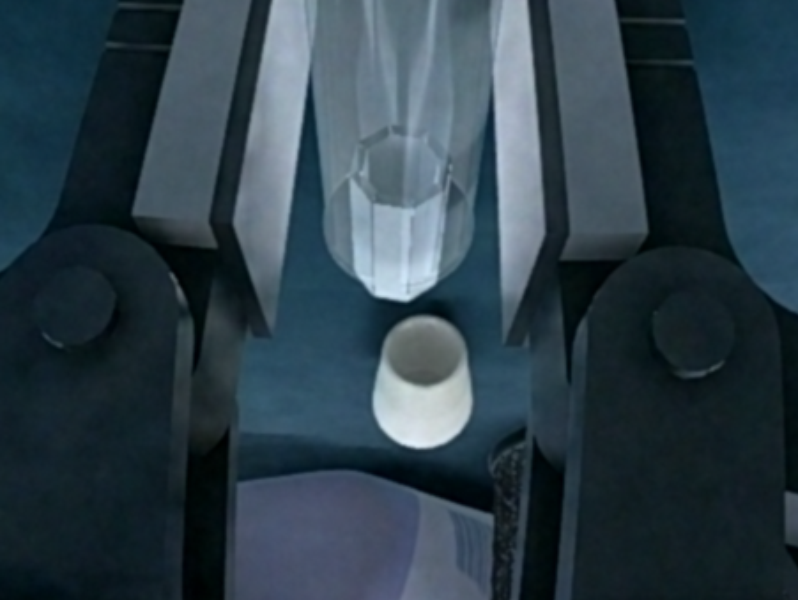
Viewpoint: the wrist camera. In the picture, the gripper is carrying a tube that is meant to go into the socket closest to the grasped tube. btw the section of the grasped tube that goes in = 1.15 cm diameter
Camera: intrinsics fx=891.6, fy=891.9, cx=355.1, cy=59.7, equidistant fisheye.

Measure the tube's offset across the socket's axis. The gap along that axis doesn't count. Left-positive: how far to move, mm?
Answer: -4.2 mm
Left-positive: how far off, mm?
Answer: 4.2 mm
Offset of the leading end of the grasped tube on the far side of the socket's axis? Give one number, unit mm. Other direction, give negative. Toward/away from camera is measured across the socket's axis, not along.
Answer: -0.9
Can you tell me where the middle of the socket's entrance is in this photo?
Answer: (424, 351)
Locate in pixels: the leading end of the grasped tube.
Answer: (397, 262)
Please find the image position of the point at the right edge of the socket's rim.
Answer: (461, 351)
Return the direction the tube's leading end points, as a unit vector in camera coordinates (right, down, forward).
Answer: [0.03, 0.66, 0.75]
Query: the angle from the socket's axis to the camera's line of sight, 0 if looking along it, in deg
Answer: 23°
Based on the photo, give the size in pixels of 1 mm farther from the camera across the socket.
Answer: 5.2
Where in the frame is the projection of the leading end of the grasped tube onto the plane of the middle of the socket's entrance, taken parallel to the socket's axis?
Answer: (400, 356)
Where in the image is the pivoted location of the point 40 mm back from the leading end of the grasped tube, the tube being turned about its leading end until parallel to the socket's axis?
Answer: (392, 77)
